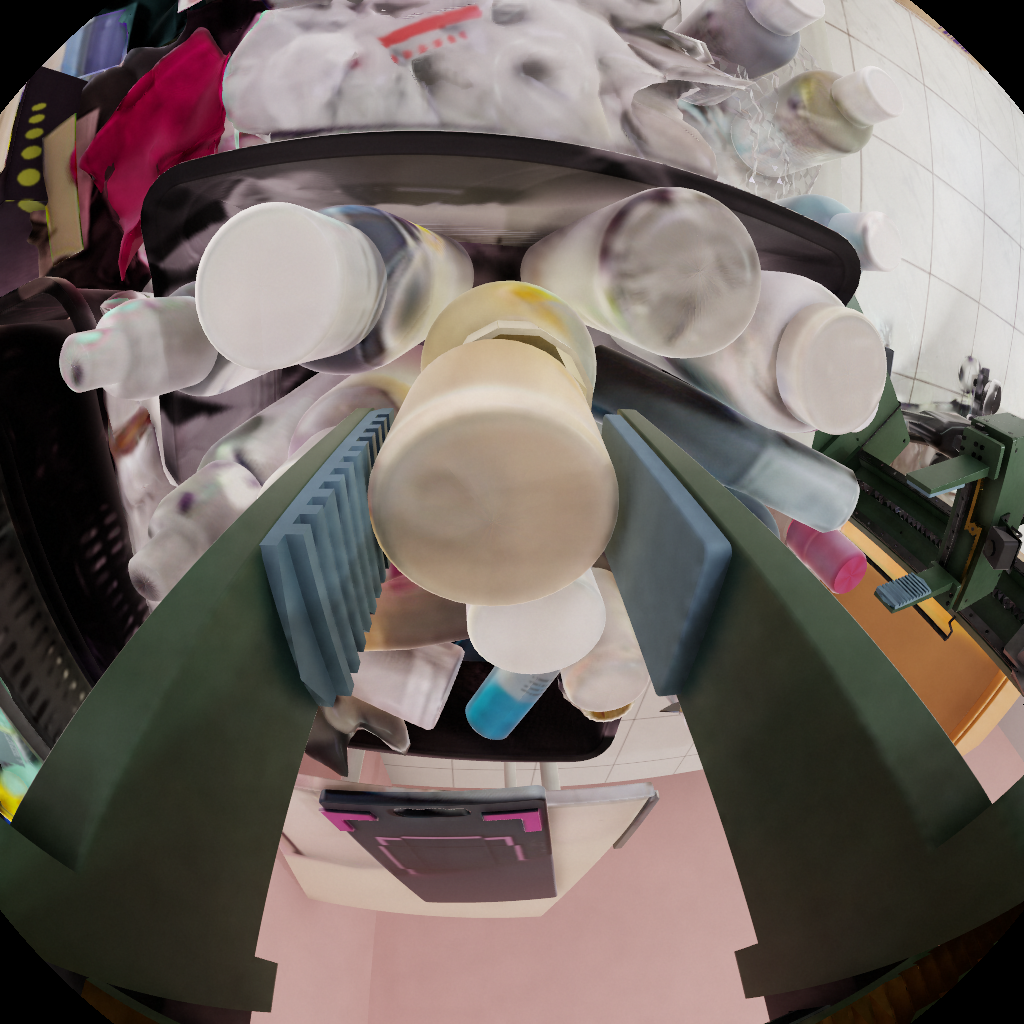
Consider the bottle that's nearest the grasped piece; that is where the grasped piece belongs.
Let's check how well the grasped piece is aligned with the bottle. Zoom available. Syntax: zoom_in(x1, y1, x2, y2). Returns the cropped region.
zoom_in(250, 170, 630, 550)
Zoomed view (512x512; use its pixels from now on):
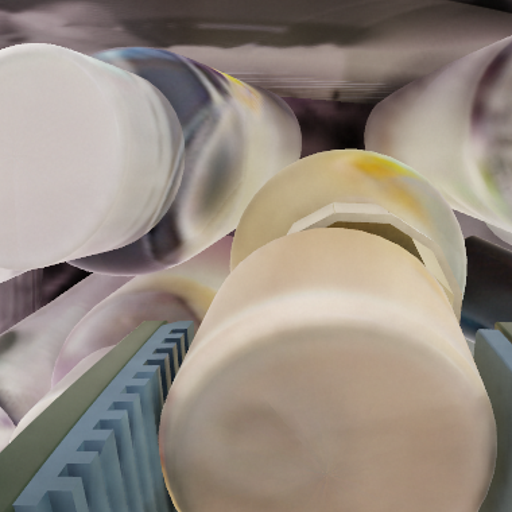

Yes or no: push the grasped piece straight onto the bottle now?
No. Tilt the grasped piece's back end 7° closer to the camera, pivoting on its leading end. Move the grasped piece 5 mm right and 4 mm closer to the camera. Then guide it straight on.

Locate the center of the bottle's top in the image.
(359, 316)

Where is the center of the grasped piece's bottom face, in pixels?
(331, 351)

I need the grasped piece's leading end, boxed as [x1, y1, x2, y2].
[205, 227, 457, 456]

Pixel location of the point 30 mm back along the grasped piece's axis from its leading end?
(332, 462)

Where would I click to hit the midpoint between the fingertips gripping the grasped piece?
(331, 402)

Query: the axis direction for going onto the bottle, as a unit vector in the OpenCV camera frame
[-0.04, -0.46, 0.88]

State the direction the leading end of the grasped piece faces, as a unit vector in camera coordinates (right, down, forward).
[-0.04, -0.57, 0.82]

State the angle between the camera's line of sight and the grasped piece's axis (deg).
24°

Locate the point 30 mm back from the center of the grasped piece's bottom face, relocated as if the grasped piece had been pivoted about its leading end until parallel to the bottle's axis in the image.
(334, 433)

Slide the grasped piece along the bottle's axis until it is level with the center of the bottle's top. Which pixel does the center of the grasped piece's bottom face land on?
(330, 343)
